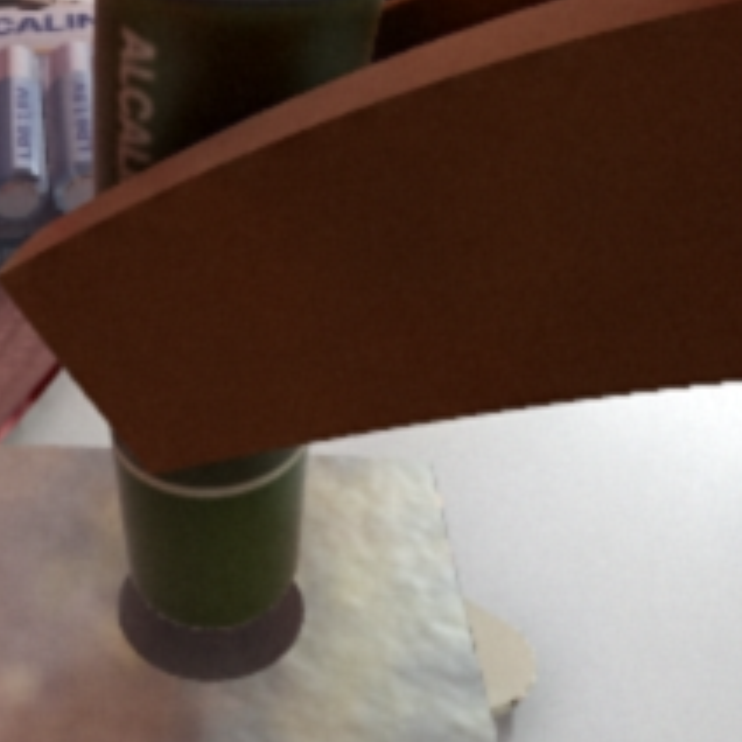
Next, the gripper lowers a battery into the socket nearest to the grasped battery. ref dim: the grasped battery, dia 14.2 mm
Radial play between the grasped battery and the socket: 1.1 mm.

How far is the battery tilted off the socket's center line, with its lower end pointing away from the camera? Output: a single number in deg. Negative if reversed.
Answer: 9
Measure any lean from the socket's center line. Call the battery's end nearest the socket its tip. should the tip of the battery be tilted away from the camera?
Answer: no
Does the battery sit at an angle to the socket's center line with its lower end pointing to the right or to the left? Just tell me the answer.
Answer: Right
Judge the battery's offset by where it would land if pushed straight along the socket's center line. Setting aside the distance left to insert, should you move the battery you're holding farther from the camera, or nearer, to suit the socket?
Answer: Nearer
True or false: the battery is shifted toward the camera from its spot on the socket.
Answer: False
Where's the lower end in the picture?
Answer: [214, 569]
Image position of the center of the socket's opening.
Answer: [210, 605]
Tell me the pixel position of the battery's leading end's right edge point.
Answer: [292, 570]
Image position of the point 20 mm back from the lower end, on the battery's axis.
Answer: [211, 393]
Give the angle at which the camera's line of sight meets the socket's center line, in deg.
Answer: 42 degrees
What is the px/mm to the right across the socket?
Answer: 11.5
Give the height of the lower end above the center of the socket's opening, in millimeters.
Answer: 3.7 mm
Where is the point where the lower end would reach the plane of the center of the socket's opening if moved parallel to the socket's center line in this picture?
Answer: [212, 599]
